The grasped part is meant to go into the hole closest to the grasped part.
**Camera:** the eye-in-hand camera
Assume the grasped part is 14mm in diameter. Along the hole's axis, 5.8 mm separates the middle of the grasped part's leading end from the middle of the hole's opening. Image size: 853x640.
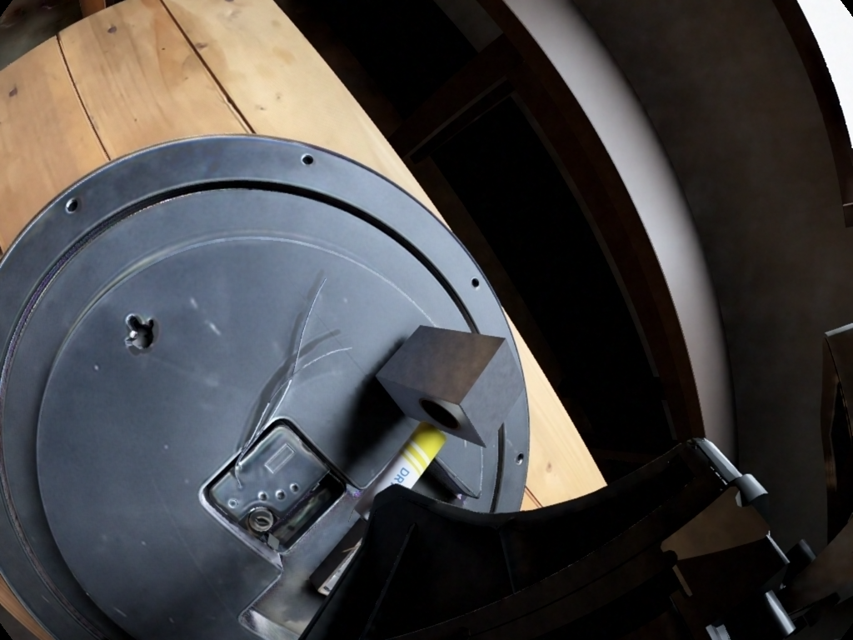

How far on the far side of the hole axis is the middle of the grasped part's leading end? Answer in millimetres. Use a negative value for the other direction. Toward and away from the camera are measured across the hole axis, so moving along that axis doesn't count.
3
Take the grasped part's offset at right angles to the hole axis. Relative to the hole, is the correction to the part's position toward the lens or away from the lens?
Toward the lens
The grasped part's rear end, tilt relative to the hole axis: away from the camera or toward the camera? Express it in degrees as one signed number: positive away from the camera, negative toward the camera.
3
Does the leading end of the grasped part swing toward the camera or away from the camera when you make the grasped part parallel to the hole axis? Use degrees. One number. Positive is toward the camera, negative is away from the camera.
-3
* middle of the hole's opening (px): (439, 414)
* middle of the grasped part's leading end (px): (434, 429)
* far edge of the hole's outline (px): (435, 419)
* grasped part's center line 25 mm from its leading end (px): (400, 474)
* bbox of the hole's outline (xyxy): [421, 400, 458, 428]
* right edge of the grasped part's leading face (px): (447, 438)
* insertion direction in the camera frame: [0.58, -0.66, 0.48]
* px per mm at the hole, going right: 2.3
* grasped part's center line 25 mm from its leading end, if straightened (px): (400, 473)
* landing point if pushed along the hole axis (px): (442, 419)
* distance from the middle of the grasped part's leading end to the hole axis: 4 mm
